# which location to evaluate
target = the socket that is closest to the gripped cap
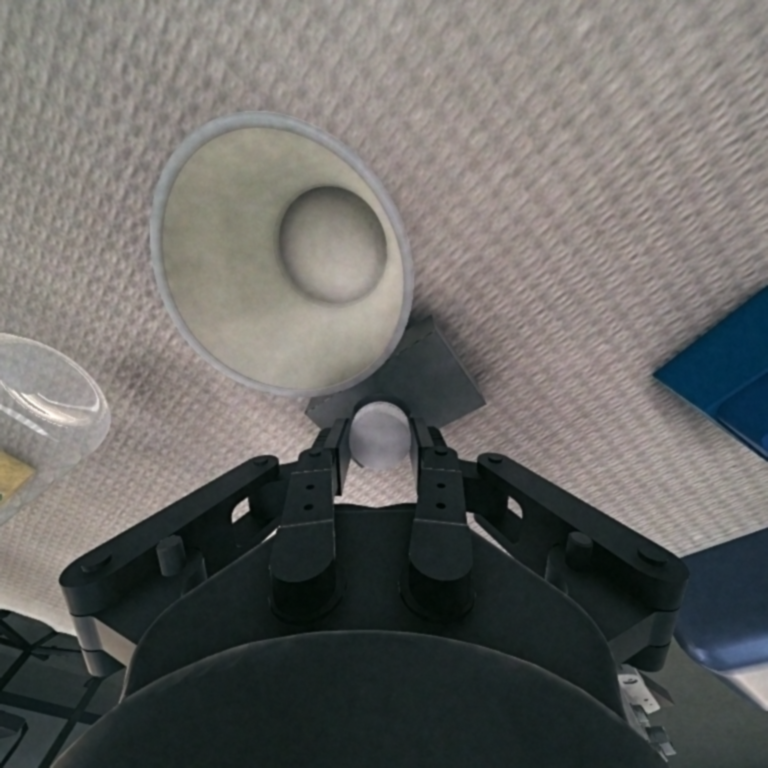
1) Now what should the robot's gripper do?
Tilt the gripped cap's tail end 19° away from the camera, pivoting on its leading end. Then push it straight in.

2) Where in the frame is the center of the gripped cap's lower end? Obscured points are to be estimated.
[380, 429]

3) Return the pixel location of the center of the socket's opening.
[381, 419]

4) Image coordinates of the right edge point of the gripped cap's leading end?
[409, 431]

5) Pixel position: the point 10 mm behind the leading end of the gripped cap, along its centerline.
[380, 436]

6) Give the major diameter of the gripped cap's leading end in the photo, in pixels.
58 px

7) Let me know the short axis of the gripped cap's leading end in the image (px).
54 px

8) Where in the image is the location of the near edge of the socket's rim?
[383, 393]

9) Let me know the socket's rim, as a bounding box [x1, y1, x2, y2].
[351, 393, 411, 441]

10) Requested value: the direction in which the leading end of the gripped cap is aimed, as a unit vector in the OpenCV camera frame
[0.01, -0.21, 0.98]

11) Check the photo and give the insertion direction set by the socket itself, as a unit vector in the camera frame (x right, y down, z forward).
[0.04, -0.51, 0.86]

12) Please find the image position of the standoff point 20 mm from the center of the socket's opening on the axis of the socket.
[379, 442]

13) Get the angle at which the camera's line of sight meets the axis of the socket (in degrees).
37°

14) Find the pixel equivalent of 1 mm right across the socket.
1.7

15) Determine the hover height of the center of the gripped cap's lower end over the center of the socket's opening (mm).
8.8 mm

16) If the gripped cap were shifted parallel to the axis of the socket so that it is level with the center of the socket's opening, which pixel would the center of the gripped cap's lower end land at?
[381, 419]

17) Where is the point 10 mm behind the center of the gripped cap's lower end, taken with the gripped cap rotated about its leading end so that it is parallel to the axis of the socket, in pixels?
[379, 441]

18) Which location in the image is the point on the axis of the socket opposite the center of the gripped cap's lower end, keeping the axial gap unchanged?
[380, 428]
